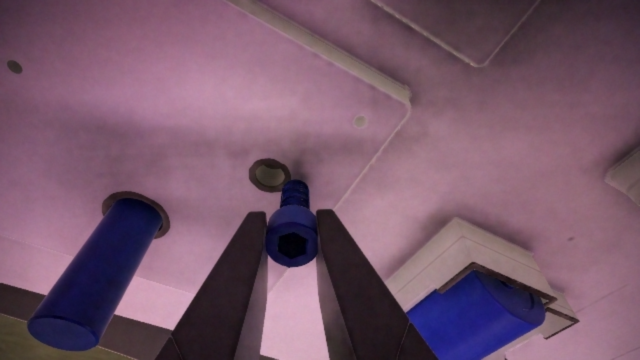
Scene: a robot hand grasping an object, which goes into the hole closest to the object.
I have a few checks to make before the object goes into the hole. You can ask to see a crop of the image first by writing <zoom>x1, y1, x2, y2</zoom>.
<zoom>200, 140, 360, 300</zoom>
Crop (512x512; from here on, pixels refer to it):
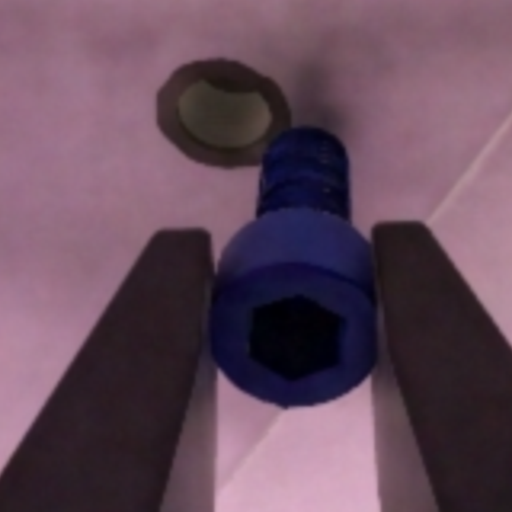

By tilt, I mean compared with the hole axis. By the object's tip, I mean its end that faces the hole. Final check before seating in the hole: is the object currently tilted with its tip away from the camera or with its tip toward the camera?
It is tilted with its tip 13° away from the camera.

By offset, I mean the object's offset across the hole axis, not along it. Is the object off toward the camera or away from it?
away

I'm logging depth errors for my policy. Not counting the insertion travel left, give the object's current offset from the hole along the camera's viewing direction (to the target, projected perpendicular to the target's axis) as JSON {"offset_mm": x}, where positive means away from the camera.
{"offset_mm": 2}
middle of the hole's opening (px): (223, 116)
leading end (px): (306, 162)
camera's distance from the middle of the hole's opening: 10.7 cm
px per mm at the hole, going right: 10.7
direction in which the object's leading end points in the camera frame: [-0.02, -0.42, 0.91]
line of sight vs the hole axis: 38 deg
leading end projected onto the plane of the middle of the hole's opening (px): (307, 151)
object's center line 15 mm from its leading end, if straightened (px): (293, 275)
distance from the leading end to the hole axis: 9 mm
